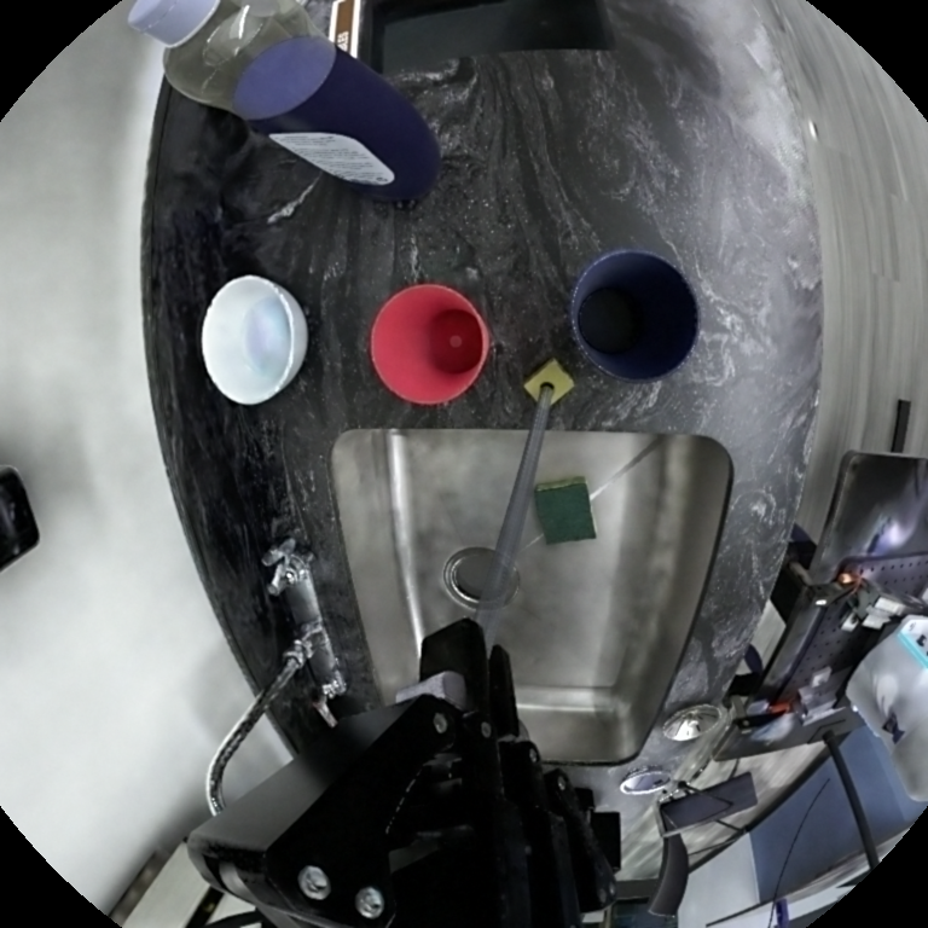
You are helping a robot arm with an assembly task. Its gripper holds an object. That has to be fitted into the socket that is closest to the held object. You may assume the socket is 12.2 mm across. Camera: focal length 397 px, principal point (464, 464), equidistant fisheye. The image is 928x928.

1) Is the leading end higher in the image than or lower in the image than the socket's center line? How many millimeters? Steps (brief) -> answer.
Leading end at (546, 392), socket at (546, 389)
Gap along the axis ≈ 1.5 mm
Pushed straight in, it lands at (546, 391)
Its miss has a component of 2.0 px down in the image
Scale that way ≈ 1.34 px/mm
Offset = 2.0 / 1.34 = 1.5 mm
=> 1.5 mm lower
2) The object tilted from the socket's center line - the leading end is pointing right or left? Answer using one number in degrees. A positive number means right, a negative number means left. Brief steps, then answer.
Leading end at (546, 392)
50 mm back along its center line: (538, 426)
If it were straight, that would be at (545, 403)
The difference has a component of 6.0 px left
At about 1.61 px/mm, that's 6.0 / 1.61 = 3.7 mm
Its tail end leans asin(3.7 / 50) = 4° that way, so its leading end points right
=> 4
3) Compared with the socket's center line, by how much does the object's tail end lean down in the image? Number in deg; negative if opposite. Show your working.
Leading end at (546, 392)
50 mm back along its center line: (538, 426)
If it were straight, that would be at (545, 403)
The difference has a component of 23.4 px down in the image
At about 1.58 px/mm, that's 23.4 / 1.58 = 14.8 mm
Its tail end leans asin(14.8 / 50) = 17° that way, so its leading end points up in the image
=> 17
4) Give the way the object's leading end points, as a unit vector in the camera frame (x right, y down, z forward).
[0.27, -0.58, 0.77]
